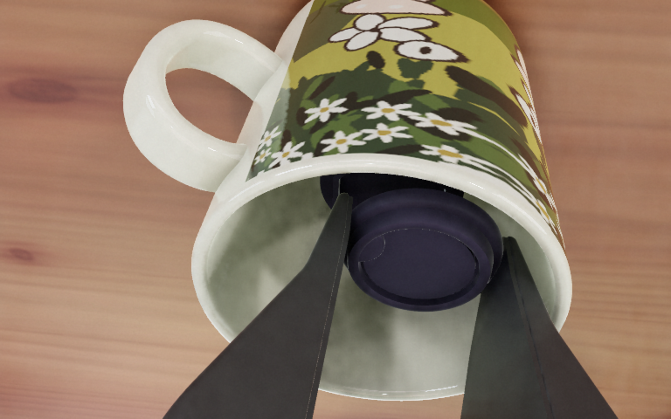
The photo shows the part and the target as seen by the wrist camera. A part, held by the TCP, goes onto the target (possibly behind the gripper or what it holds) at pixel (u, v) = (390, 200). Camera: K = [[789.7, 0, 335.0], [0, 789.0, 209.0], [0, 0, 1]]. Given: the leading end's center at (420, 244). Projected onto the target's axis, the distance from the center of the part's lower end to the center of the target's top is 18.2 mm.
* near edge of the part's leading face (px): (425, 187)
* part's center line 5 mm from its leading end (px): (418, 262)
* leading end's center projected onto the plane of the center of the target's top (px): (423, 187)

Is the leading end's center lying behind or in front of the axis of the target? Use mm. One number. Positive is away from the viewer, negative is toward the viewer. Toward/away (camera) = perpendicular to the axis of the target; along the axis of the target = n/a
-5

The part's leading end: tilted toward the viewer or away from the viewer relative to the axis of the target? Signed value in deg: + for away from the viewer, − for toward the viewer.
-1

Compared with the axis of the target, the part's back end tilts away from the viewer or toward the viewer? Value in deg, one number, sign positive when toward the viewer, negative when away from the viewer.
-1
